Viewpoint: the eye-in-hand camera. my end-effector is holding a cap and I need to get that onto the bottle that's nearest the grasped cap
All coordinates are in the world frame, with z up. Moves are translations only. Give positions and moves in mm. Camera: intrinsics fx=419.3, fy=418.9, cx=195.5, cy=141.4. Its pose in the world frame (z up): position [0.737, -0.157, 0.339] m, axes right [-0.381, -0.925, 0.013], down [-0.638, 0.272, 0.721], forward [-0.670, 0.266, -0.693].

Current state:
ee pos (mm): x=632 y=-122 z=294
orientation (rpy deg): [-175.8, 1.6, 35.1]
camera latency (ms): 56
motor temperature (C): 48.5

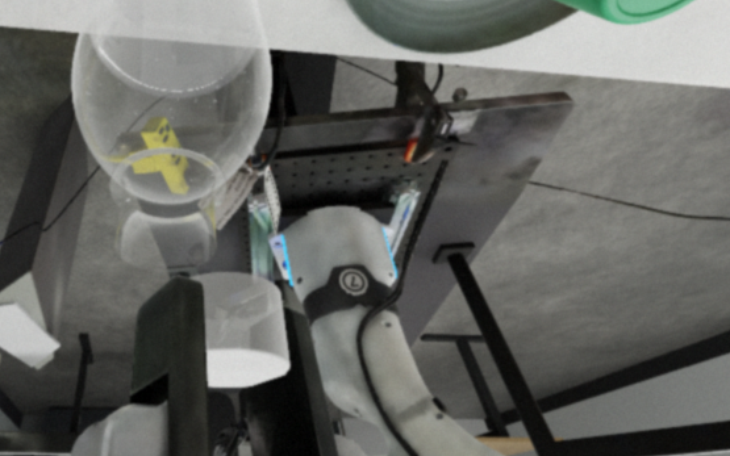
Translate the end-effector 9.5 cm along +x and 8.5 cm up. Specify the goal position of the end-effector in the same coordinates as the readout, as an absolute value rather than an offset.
x=727 y=-122 z=379

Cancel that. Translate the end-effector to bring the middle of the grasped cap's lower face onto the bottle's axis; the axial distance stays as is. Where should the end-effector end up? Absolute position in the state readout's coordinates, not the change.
x=651 y=-113 z=294

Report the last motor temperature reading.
48.5 C
